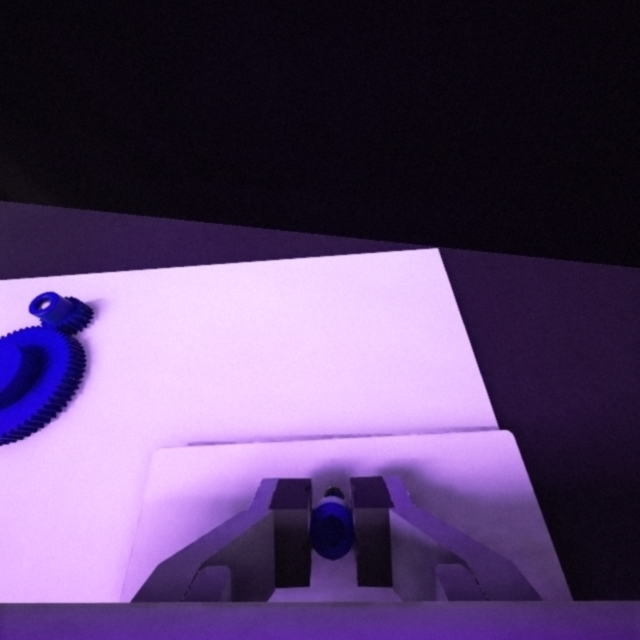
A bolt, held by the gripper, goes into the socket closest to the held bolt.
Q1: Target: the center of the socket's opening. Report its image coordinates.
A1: (333, 500)
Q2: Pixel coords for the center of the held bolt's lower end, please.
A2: (333, 503)
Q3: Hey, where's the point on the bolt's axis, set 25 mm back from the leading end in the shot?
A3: (332, 526)
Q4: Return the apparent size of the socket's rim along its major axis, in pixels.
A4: 28 px
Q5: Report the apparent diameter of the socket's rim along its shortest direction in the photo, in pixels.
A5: 23 px
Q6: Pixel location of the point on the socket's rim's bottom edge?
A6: (333, 515)
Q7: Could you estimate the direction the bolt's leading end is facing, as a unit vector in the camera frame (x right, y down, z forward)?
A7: [0.07, 0.39, 0.92]
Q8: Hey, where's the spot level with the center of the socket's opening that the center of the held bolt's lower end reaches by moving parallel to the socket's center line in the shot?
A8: (333, 501)
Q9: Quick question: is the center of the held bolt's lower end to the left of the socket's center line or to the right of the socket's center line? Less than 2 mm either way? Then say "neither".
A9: neither
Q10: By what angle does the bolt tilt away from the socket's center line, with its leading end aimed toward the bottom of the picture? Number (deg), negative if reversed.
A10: -6
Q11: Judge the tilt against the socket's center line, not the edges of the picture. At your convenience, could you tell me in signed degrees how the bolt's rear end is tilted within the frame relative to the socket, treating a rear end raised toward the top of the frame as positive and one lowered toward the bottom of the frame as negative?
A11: -6°
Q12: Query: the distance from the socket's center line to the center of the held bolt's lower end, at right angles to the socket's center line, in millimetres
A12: 0 mm
